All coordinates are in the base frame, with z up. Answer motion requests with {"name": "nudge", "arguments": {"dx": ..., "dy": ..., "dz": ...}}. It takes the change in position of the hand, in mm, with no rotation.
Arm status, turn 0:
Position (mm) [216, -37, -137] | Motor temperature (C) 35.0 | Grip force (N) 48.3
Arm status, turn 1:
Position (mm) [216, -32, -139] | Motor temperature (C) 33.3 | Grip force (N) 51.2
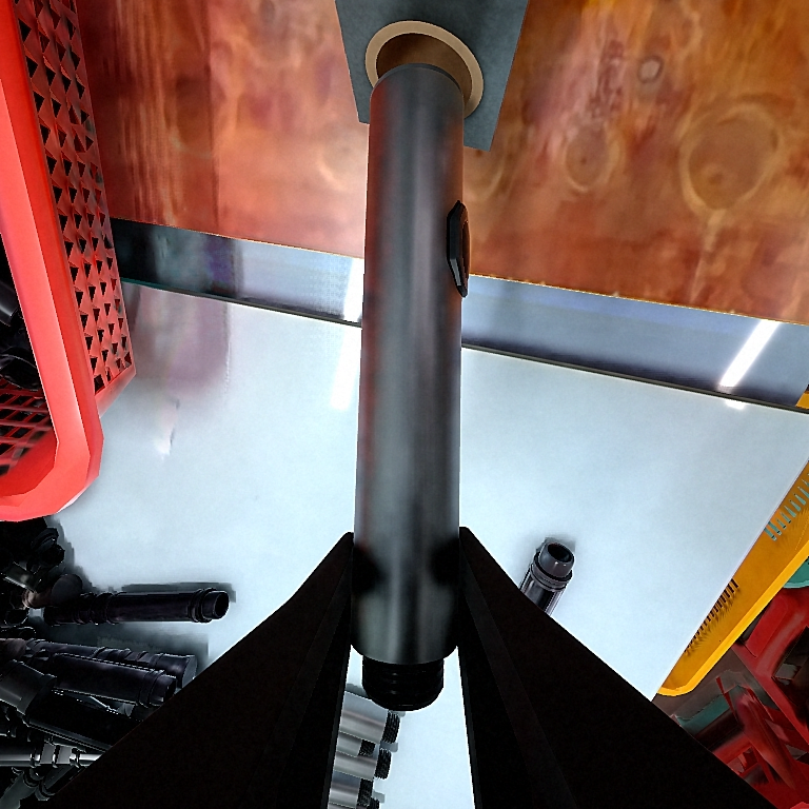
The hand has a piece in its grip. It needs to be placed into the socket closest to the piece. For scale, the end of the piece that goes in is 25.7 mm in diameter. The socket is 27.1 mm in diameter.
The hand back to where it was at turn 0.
{"name": "nudge", "arguments": {"dx": 0, "dy": -5, "dz": 2}}
